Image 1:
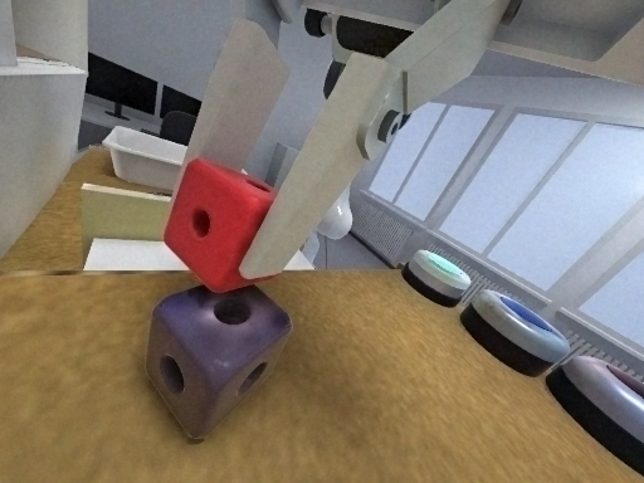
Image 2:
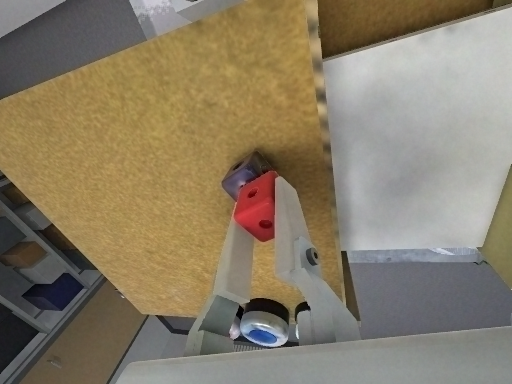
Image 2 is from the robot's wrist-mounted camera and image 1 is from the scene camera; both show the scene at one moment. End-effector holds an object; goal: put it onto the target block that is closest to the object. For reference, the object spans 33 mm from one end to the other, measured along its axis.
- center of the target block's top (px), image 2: x=245, y=190
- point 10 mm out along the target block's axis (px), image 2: x=242, y=198
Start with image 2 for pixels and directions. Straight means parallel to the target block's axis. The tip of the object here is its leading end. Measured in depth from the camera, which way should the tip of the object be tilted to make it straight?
Away from the camera
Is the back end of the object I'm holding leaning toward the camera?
No.
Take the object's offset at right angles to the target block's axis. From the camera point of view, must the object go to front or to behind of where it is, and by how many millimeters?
To behind, 10.4 mm
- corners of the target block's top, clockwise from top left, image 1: x=153, y=298, x=241, y=269, x=297, y=319, x=220, y=378
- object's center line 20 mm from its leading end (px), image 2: x=267, y=210
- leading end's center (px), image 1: x=224, y=262
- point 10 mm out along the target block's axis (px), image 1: x=241, y=287
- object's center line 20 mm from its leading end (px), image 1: x=243, y=218
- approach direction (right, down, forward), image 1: [-0.40, 0.84, 0.37]
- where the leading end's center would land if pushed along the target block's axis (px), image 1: x=222, y=271
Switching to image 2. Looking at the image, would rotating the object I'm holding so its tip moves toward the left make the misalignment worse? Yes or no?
Yes
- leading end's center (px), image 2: x=269, y=191
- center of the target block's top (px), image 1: x=233, y=309
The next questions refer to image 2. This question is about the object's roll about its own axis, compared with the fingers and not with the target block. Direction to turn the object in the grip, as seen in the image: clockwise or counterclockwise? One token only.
counterclockwise
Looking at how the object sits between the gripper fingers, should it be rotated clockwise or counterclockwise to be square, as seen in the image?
Counterclockwise
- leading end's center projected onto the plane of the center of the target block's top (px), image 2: x=269, y=188
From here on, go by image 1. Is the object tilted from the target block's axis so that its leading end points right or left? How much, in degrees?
6° left
